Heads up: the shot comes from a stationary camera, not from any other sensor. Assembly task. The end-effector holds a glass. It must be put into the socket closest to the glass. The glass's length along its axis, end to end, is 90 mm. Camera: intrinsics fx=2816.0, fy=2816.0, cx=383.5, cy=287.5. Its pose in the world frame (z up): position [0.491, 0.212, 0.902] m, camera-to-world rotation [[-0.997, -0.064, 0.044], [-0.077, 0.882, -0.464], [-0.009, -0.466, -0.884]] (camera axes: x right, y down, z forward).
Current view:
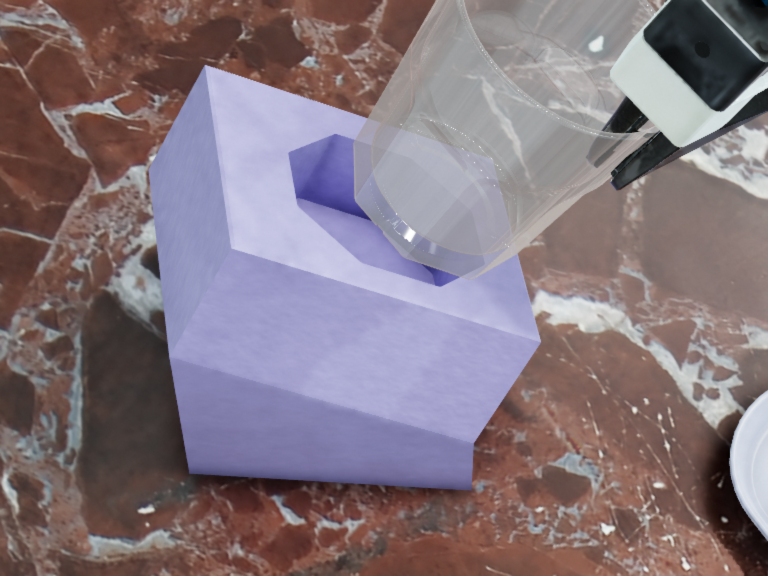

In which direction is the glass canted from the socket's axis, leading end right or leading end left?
left

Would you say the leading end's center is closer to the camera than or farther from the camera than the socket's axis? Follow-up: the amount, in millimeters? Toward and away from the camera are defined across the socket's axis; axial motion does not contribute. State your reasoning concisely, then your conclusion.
Leading end at (432, 201), socket at (386, 208)
Gap along the axis ≈ 7.6 mm
Pushed straight in, it lands at (422, 218)
Its miss has a component of 10.6 px farther from the camera
Scale that way ≈ 1.51 px/mm
Offset = 10.6 / 1.51 = 7.0 mm
Answer: farther, 7.0 mm

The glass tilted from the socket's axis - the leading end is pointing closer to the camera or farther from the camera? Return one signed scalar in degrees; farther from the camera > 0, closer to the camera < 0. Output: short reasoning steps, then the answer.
Leading end at (432, 201)
50 mm back along its center line: (508, 109)
If it were straight, that would be at (502, 87)
The difference has a component of 13.0 px closer to the camera
At about 1.42 px/mm, that's 13.0 / 1.42 = 9.2 mm
Its back end leans asin(9.2 / 50) = 11° that way, so its leading end points farther from the camera
Answer: 11

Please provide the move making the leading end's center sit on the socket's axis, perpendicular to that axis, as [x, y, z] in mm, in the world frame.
[11.9, 1.1, 6.8]

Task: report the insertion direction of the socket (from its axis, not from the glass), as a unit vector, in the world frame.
[0.42, 0.43, -0.80]

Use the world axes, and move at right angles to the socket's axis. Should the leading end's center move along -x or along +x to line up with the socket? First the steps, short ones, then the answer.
Move right ≈ -11.8 mm, along [-0.88, 0.39, -0.26]
Move farther from the camera ≈ -7.0 mm, along [-0.20, -0.82, -0.54]
x: -11.8 × -0.88 + -7.0 × -0.2 = 11.8 mm
Answer: +x

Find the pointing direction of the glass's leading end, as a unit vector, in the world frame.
[0.47, 0.23, -0.86]
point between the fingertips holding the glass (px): (608, 167)
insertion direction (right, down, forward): [-0.45, 0.72, 0.53]
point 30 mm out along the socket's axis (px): (427, 141)
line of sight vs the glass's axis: 50°
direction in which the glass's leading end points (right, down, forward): [-0.47, 0.57, 0.67]
